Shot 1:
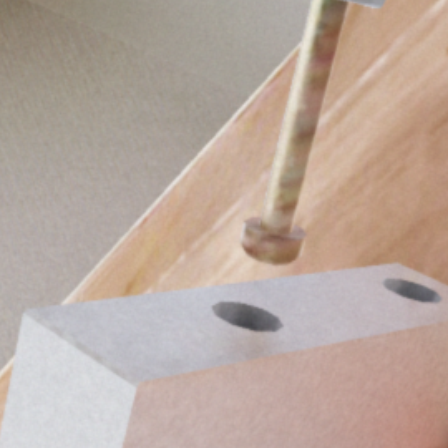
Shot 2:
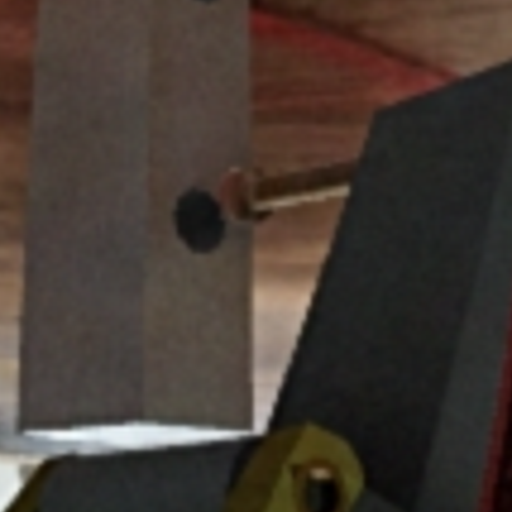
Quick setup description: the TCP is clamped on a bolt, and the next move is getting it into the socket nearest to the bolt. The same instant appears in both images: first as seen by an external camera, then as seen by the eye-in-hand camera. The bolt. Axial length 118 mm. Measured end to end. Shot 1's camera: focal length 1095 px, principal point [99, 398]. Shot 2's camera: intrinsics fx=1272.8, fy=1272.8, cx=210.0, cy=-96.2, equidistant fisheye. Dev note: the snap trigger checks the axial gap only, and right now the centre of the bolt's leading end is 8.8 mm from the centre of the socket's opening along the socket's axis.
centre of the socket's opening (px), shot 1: [247, 316]
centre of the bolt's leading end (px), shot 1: [268, 255]
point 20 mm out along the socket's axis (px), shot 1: [286, 179]
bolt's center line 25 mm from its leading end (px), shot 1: [312, 74]
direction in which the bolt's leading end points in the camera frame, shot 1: [-0.15, 0.86, 0.48]
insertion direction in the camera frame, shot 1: [-0.20, 0.88, 0.43]
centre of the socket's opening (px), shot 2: [199, 221]
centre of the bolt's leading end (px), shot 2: [235, 198]
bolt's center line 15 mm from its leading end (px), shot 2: [306, 184]
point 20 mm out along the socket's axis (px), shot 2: [290, 194]
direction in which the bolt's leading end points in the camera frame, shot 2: [-0.66, 0.29, 0.70]
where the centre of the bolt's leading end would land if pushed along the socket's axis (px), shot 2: [196, 209]
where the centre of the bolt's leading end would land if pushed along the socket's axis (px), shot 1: [251, 313]
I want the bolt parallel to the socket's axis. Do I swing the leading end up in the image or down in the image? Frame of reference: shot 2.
down
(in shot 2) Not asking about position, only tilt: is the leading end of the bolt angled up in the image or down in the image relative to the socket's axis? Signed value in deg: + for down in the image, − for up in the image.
-4.2
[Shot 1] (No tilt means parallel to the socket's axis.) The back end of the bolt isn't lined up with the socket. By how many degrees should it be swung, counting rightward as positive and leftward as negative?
+2.4°
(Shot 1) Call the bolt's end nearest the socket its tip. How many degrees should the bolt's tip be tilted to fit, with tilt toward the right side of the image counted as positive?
-2.4°
